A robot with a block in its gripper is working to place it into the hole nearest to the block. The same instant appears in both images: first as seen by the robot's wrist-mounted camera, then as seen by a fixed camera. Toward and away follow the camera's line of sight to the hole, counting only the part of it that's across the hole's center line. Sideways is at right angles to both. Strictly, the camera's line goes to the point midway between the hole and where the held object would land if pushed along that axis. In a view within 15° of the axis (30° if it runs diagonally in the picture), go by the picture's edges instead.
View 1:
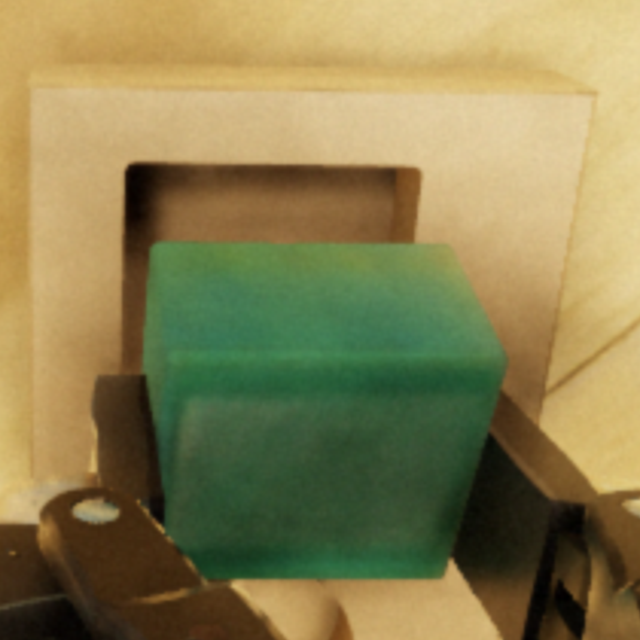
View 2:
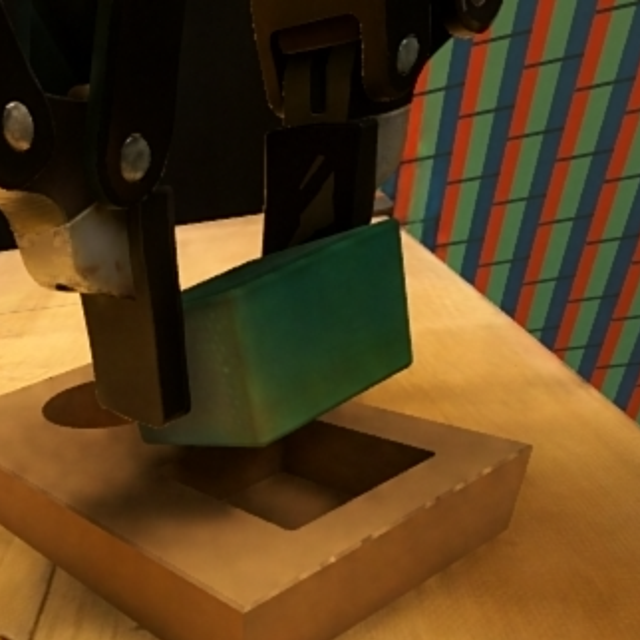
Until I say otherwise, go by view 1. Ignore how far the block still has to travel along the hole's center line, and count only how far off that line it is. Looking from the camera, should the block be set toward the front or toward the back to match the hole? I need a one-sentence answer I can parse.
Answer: It should be set toward the front.

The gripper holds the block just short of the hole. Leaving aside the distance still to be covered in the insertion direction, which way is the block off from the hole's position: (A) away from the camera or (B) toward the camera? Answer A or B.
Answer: A

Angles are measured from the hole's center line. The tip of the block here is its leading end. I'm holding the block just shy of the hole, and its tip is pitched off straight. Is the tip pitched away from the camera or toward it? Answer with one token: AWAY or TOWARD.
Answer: TOWARD
